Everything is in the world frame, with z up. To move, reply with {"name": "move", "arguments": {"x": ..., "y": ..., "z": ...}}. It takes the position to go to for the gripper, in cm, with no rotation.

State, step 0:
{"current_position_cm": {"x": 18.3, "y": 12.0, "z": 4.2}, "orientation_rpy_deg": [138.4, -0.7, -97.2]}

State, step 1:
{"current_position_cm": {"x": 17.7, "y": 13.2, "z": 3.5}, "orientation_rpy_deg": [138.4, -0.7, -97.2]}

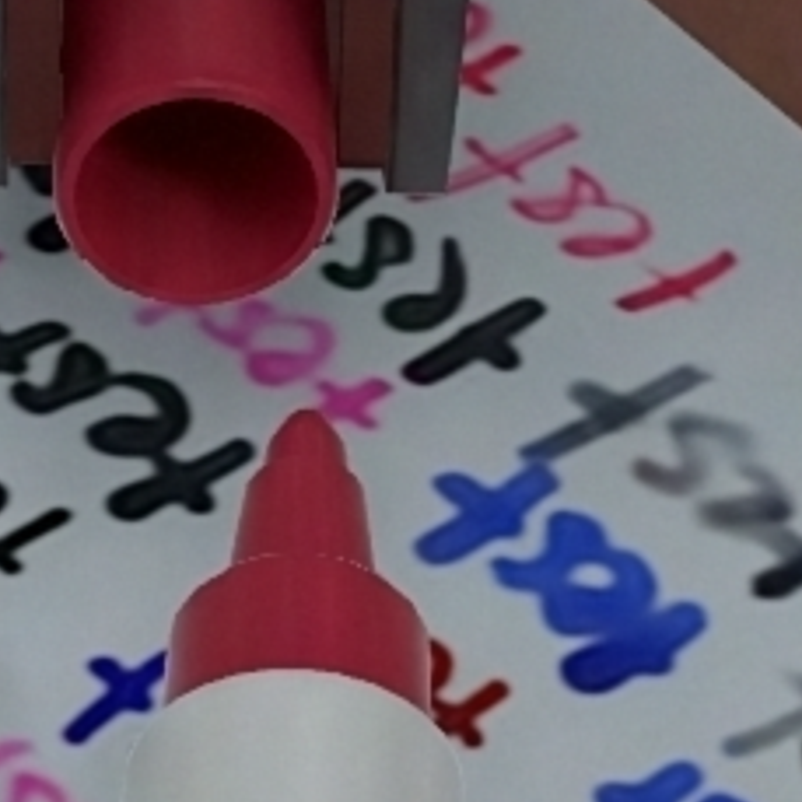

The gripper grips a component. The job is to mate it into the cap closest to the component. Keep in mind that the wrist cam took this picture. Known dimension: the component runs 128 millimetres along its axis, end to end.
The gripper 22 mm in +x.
{"name": "move", "arguments": {"x": 19.9, "y": 13.2, "z": 3.5}}
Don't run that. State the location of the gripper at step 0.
{"x": 18.3, "y": 12.0, "z": 4.2}
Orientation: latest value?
[138.4, -0.7, -97.2]
